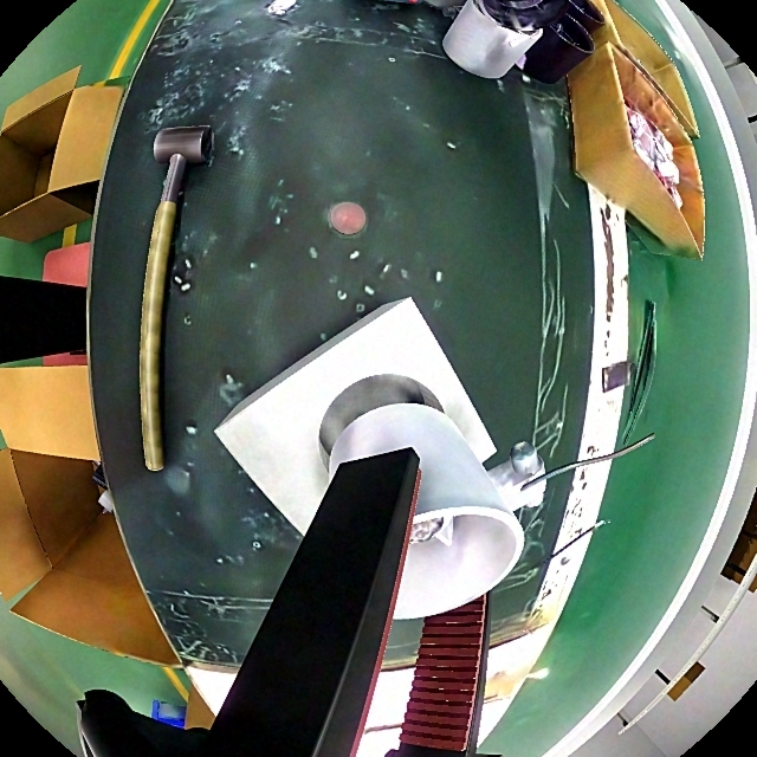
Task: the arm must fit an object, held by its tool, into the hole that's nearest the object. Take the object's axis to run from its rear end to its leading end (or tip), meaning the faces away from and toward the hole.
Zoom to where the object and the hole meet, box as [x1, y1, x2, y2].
[210, 350, 510, 650]
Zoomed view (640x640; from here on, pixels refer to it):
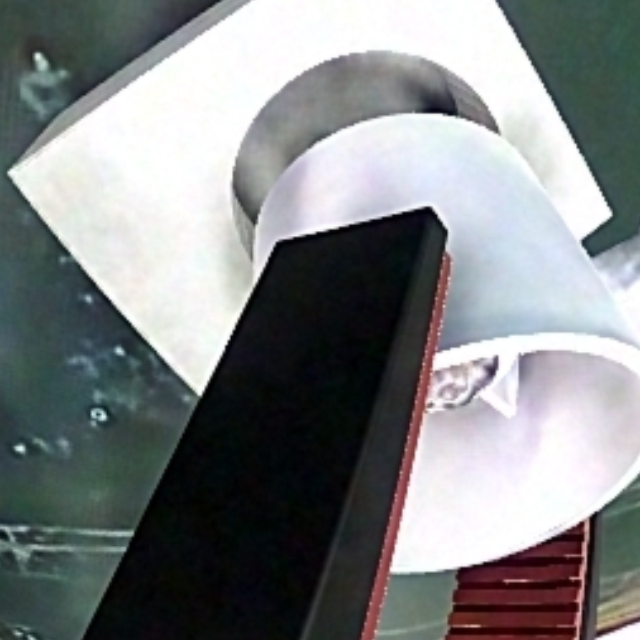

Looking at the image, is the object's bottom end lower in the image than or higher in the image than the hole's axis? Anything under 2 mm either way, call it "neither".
lower

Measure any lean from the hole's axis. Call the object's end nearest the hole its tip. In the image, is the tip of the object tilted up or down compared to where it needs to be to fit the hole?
up

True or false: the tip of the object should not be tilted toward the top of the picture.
True

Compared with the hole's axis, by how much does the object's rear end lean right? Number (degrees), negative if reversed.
-3
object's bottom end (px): (401, 241)
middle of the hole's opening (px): (374, 191)
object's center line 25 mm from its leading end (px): (429, 332)
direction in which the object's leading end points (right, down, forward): [-0.14, -0.39, 0.91]
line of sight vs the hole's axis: 23 degrees
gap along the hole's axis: 11 mm
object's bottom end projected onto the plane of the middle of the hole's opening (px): (388, 221)
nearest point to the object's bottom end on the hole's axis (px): (387, 209)
